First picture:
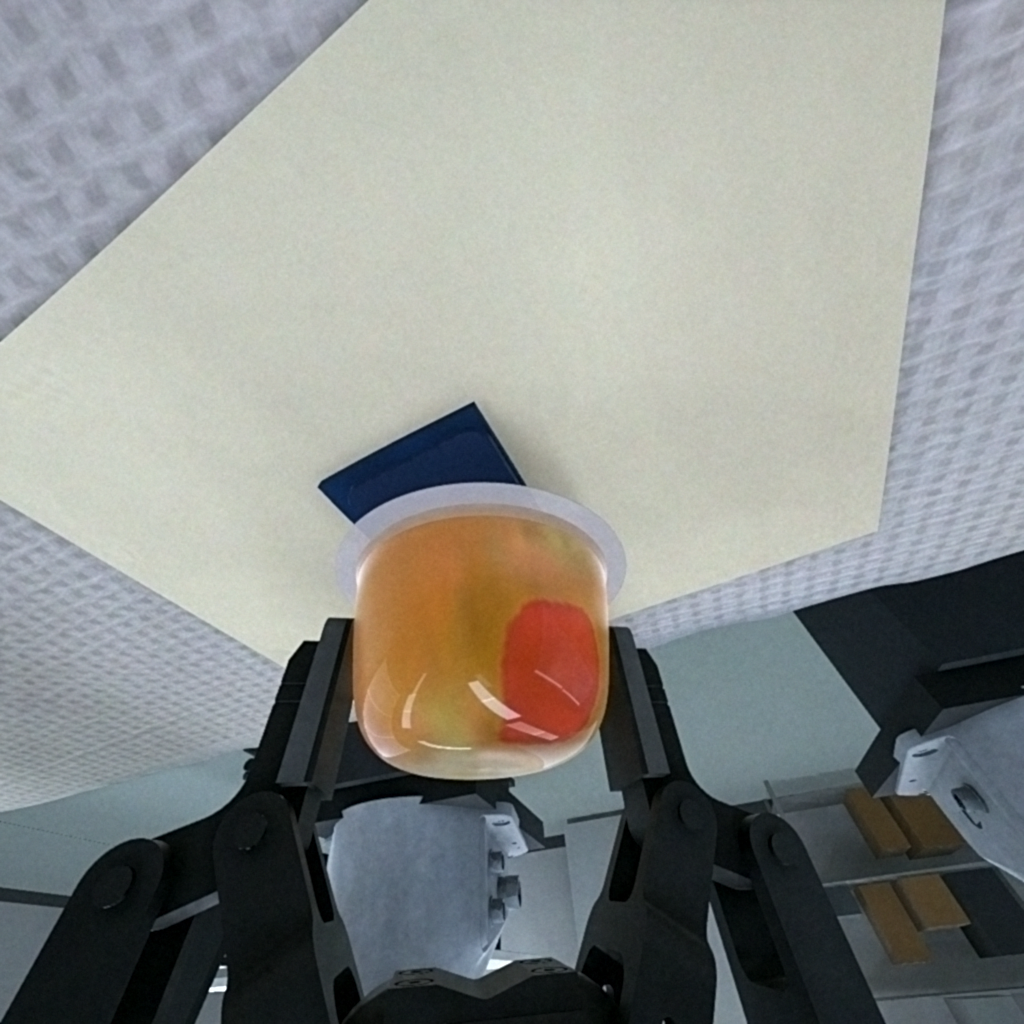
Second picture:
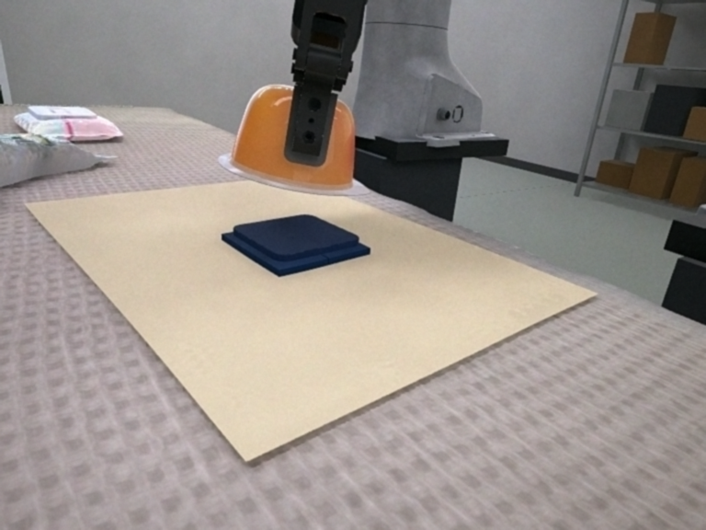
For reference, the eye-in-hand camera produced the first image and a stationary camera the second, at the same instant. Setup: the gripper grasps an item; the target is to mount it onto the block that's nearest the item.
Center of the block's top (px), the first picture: (453, 522)
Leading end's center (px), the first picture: (481, 588)
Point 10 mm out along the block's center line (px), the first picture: (452, 540)
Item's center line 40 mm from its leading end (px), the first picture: (479, 728)
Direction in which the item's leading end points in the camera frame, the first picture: [-0.04, -0.73, 0.68]
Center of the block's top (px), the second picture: (296, 231)
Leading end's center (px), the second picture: (295, 174)
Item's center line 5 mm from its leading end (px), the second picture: (297, 166)
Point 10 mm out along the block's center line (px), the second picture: (296, 216)
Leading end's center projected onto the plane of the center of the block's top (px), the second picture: (294, 226)
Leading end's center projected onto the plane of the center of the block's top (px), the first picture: (481, 521)
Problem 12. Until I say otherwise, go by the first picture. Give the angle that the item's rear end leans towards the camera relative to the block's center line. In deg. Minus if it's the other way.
-8
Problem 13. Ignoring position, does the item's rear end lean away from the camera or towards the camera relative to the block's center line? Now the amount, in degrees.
Away, 8°
